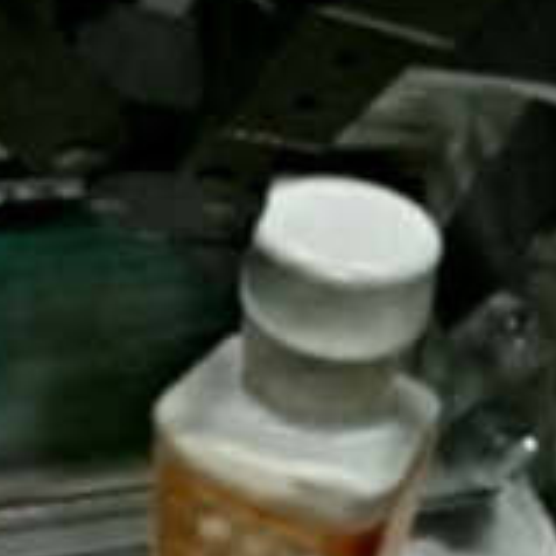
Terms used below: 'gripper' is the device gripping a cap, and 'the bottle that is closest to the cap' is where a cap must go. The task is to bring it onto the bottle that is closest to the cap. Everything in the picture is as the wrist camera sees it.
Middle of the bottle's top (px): (324, 317)
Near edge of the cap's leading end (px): (325, 361)
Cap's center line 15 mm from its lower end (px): (343, 245)
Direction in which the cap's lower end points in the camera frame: [-0.02, 0.67, 0.74]
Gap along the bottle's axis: 5.1 mm
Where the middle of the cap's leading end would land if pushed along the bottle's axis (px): (331, 322)

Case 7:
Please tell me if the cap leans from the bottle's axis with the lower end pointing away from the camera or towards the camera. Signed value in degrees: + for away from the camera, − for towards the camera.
11

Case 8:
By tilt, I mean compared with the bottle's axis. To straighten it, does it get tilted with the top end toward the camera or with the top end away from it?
Top away

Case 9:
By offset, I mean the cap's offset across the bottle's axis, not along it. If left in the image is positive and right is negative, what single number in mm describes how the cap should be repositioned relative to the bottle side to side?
+1.6 mm

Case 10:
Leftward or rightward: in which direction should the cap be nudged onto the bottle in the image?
Leftward

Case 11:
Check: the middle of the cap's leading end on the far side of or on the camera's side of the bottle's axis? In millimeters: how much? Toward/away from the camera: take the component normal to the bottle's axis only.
1.9 mm to the camera's side
